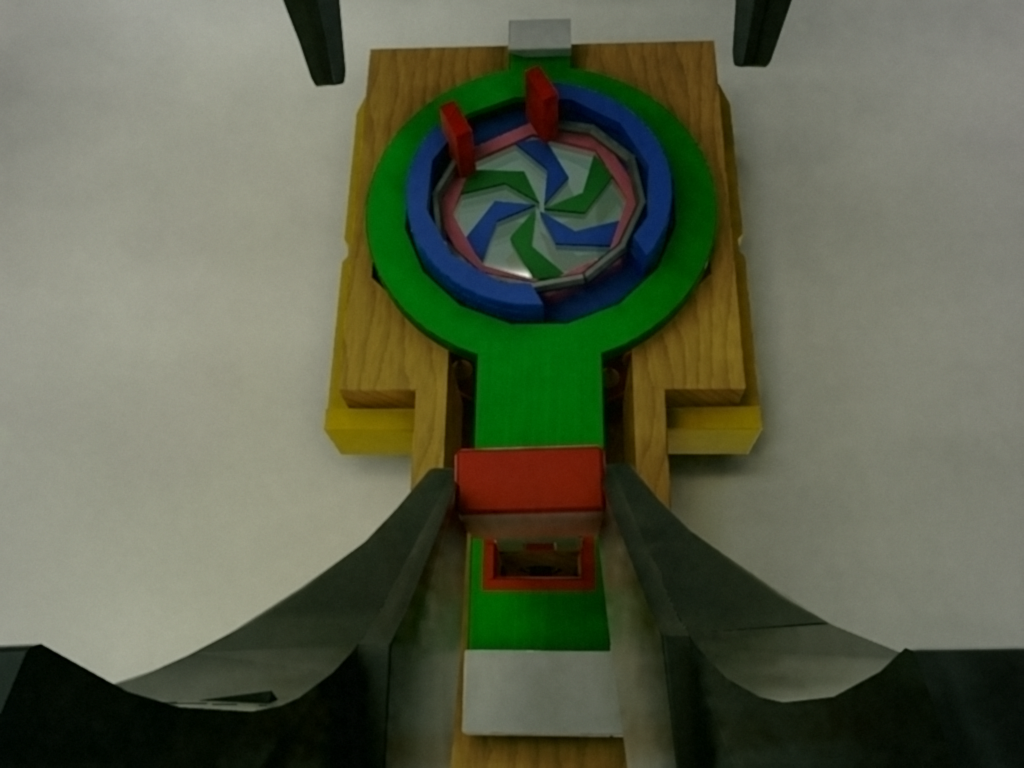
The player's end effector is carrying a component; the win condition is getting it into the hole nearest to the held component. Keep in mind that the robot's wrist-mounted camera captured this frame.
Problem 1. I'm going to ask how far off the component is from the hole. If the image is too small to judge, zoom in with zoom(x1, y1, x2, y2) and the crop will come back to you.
zoom(420, 410, 630, 620)
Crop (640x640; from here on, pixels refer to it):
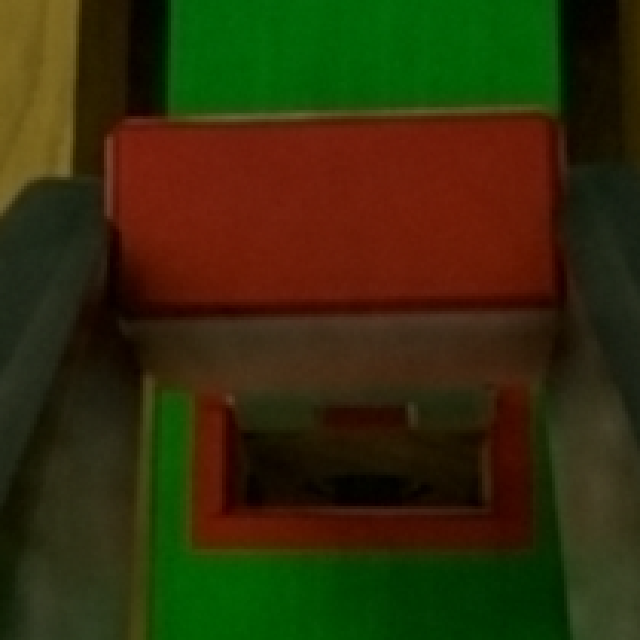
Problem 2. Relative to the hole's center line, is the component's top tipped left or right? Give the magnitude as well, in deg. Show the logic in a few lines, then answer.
Lower end at [367, 400]
50 mm back along its center line: [336, 219]
If it were straight, that would be at [345, 158]
The difference has a component of 9.4 px left
At about 20.67 px/mm, that's 9.4 / 20.67 = 0.5 mm
Its top leans asin(0.5 / 50) = 1° that way, so its lower end points right
Final answer: left, 1 deg
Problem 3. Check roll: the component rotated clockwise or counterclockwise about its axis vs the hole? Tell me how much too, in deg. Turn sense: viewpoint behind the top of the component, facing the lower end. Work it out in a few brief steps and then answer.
Across its lower end, its midline runs from [256, 403] to [478, 397]
Matched to the hole, that would run from [256, 400] to [478, 400]
So it's rolled about 1° counterclockwise
Final answer: counterclockwise, 1 deg
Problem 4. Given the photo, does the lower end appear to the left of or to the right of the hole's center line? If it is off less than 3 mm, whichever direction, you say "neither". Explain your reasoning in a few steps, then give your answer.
Lower end at [367, 400], hole at [361, 460]
Gap along the axis ≈ 7.0 mm
Pushed straight in, it lands at [369, 425]
Its miss has a component of 8.5 px right
Scale that way ≈ 14.95 px/mm
Offset = 8.5 / 14.95 = 0.6 mm
Final answer: neither
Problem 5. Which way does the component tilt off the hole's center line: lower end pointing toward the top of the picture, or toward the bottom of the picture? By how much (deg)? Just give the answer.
up, 4 deg
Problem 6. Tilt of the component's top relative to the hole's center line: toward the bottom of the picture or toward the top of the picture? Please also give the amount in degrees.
down, 4 deg
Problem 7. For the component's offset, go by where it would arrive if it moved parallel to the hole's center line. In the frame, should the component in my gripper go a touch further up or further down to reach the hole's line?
down
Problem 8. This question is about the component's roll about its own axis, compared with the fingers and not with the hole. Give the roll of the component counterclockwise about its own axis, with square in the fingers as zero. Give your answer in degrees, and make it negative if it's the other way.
0
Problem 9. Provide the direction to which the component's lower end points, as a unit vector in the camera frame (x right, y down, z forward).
[0.06, 0.33, 0.94]
